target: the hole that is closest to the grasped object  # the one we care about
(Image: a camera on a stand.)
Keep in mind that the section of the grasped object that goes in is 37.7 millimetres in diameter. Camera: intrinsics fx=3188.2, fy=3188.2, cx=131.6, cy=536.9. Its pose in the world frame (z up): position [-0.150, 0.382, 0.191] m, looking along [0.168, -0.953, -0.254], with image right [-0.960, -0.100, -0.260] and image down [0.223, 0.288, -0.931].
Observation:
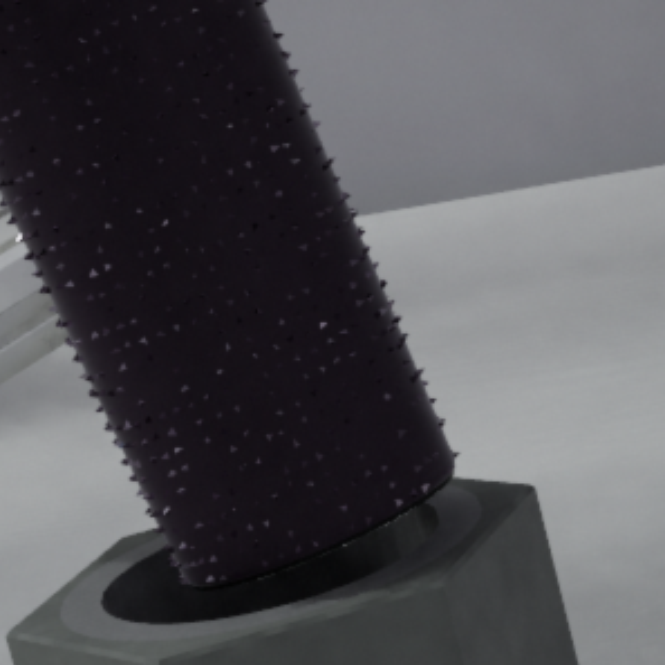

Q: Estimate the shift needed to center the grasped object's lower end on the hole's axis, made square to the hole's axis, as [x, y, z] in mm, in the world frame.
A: [7.8, -5.0, 0.0]

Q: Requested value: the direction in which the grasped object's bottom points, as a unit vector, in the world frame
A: [-0.17, 0.09, -0.98]

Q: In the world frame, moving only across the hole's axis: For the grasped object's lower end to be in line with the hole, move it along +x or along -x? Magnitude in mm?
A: +x, 7.8 mm

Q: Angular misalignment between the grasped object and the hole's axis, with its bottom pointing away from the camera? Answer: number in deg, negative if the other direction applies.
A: -6.3

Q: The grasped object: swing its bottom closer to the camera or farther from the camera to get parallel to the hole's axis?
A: farther

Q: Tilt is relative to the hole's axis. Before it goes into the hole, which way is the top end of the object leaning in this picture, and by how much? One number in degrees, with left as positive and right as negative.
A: 9.2°

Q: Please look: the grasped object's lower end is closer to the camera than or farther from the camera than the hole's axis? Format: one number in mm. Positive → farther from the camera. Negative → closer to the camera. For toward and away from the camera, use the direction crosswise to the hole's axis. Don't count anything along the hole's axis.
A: -5.9

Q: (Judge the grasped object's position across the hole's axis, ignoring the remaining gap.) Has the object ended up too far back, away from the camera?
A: No

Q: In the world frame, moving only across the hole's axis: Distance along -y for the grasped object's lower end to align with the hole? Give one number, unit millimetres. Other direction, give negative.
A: 5.0

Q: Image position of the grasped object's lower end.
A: (323, 529)

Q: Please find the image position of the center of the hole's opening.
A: (269, 557)

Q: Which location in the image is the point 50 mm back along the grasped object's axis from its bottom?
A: (149, 141)

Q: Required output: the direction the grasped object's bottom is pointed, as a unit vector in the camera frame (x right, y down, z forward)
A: [0.41, 0.90, 0.14]

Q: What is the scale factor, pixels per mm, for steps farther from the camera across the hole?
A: 2.3

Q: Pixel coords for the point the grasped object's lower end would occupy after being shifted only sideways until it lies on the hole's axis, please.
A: (262, 532)

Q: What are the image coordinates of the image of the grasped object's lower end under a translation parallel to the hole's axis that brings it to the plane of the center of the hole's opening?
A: (330, 555)

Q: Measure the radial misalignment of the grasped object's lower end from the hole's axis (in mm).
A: 9.2 mm
